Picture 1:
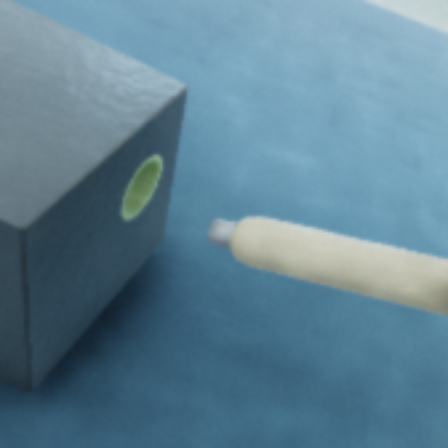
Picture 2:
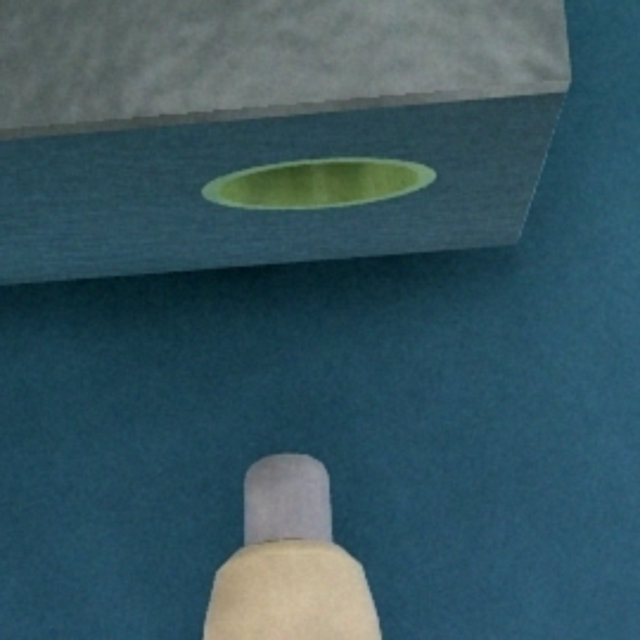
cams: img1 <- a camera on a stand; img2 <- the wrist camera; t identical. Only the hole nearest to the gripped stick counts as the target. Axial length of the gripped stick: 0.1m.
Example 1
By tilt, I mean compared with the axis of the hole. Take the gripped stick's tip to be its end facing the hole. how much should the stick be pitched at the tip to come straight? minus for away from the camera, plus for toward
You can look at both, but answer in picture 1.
+12°
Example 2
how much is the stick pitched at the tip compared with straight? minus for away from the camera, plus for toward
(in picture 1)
-12°
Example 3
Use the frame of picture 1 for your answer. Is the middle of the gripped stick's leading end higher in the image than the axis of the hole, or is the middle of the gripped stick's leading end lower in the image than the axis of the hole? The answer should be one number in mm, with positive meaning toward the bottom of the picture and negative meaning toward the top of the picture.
+2.4
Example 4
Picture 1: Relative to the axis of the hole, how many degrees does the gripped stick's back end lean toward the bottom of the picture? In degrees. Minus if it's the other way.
-11
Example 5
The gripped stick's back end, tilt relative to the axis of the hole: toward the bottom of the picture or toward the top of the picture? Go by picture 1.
Up
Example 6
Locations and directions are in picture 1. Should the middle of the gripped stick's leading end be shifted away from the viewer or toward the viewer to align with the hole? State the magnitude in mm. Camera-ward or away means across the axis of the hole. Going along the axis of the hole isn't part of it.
2.9 mm away
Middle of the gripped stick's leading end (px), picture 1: [211, 230]
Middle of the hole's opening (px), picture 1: [142, 187]
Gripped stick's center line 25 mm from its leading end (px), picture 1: [307, 253]
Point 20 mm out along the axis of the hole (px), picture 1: [216, 221]
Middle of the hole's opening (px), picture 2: [318, 185]
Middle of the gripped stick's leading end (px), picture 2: [286, 460]
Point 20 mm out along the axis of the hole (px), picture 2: [336, 450]
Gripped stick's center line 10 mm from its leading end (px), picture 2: [290, 597]
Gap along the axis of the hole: 20.5 mm
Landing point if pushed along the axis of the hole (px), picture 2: [269, 188]
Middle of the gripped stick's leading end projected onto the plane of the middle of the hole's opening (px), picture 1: [134, 194]
